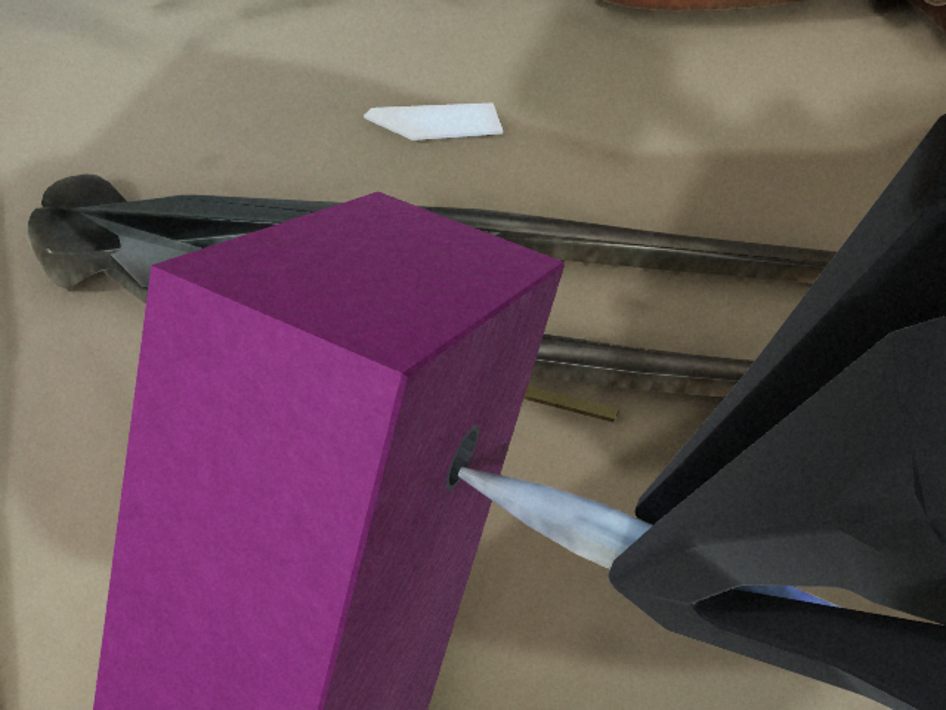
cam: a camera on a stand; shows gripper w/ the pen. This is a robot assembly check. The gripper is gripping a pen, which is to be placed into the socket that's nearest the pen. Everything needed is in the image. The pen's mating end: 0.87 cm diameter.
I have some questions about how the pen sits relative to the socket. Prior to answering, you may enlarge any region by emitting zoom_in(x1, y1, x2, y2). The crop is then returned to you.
zoom_in(420, 310, 700, 590)
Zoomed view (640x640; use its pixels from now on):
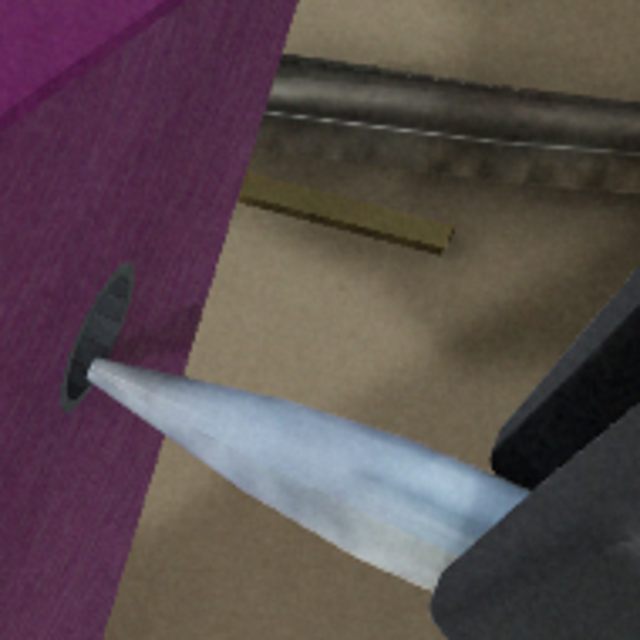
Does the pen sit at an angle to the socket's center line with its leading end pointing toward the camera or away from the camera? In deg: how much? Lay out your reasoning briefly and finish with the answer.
If it were straight, the pen would be seen about 76° from end-on
It's seen about 81° from end-on
Its tail end leans 81 - 76 = 5° away from the camera, so its leading end points toward the camera
Answer: toward, 5°
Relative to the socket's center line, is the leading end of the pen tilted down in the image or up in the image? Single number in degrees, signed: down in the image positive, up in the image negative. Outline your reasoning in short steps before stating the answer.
Leading end at [91, 368]
20 mm back along its center line: [357, 485]
If it were straight, that would be at [354, 487]
The difference has a component of 3.1 px up in the image
At about 14.9 px/mm, that's 3.1 / 14.9 = 0.2 mm
Its tail end leans asin(0.2 / 20) = 1° that way, so its leading end points down in the image
Answer: 1
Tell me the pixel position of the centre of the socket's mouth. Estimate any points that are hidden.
[98, 337]
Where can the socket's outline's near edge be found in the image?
[83, 330]
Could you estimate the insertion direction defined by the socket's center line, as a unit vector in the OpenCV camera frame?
[-0.89, -0.37, 0.27]
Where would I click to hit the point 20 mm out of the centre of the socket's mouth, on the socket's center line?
[360, 455]
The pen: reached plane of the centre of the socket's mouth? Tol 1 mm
yes
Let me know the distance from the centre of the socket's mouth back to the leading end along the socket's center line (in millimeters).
0.4 mm
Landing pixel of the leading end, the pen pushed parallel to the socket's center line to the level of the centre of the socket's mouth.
[86, 365]
